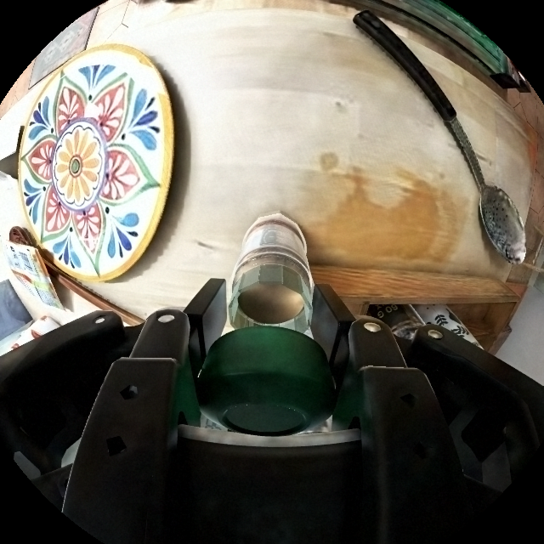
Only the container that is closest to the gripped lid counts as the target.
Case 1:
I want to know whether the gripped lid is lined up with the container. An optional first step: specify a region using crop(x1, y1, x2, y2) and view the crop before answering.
crop(190, 230, 450, 490)
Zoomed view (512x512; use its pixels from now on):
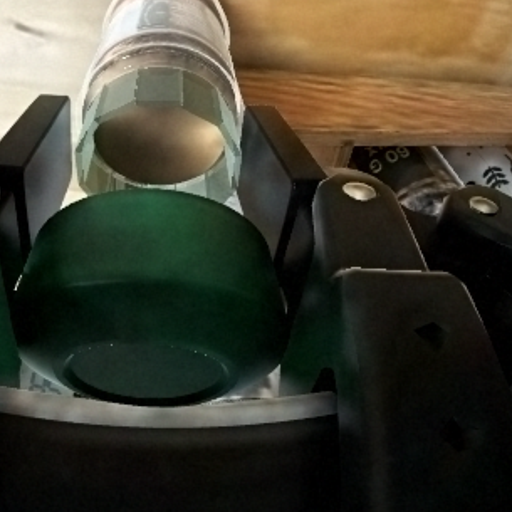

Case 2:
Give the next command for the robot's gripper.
Shift the gripped lid 2.6 mm nearer to the camera. Then guide it straight on.
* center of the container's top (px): [157, 171]
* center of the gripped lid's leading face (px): [151, 274]
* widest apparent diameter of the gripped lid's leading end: 238 px
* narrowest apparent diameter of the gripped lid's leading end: 145 px
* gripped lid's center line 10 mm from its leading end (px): [148, 325]
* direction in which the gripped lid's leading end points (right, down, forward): [0.02, -0.46, 0.89]
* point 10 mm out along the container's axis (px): [156, 205]
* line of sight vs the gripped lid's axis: 53°
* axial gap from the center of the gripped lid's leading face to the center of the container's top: 24.3 mm
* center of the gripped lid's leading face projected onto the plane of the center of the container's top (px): [155, 181]
